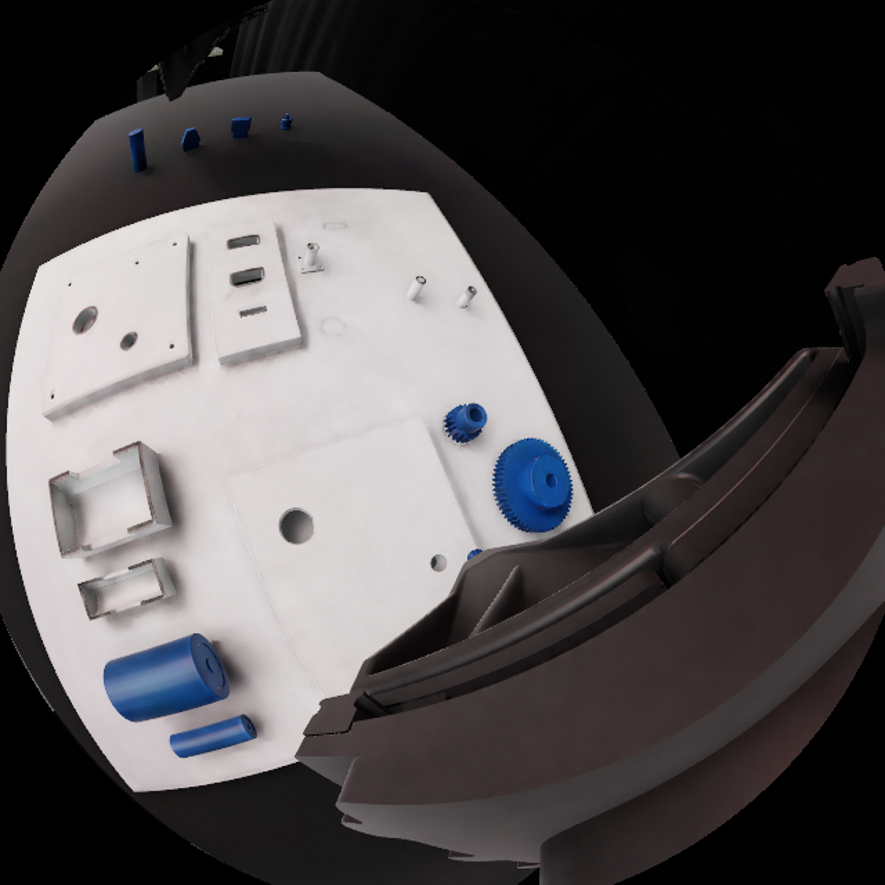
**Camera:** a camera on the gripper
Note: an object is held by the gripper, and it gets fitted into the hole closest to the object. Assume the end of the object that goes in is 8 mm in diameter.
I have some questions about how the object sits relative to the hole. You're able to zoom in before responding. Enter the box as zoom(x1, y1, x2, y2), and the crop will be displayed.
zoom(390, 490, 530, 630)
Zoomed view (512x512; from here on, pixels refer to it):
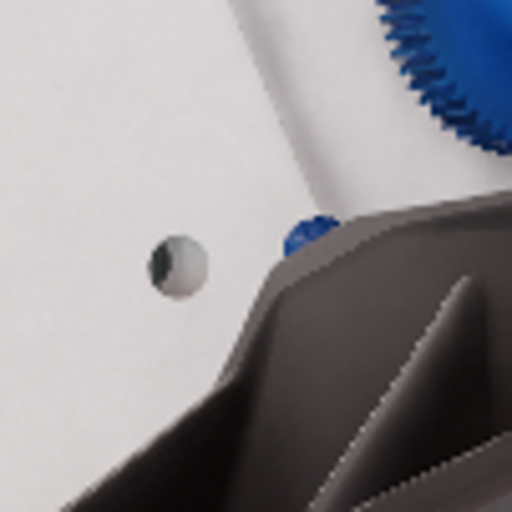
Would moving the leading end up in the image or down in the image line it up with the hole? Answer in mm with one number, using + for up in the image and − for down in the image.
-5
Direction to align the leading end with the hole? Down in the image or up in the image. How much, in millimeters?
Down, 5 mm
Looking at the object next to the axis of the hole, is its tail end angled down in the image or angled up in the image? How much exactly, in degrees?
Hard to tell from this view: probably between 20° up and 30° down. A closer look or another angle would help.
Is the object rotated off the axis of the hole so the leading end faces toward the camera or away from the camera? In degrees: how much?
Can't tell exactly from this view: probably between 29° toward and 21° away. I'd look again from closer, or from another side.
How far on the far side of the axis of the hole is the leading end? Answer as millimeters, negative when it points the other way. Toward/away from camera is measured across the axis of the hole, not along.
5
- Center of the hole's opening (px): (180, 267)
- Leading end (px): (316, 245)
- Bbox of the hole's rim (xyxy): [149, 235, 209, 298]
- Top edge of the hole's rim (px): (184, 235)
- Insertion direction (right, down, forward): [-0.41, 0.27, 0.87]
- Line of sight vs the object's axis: 23°
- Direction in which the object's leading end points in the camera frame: [-0.14, 0.04, 0.99]
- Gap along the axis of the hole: 28 mm
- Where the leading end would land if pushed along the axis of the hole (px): (214, 237)
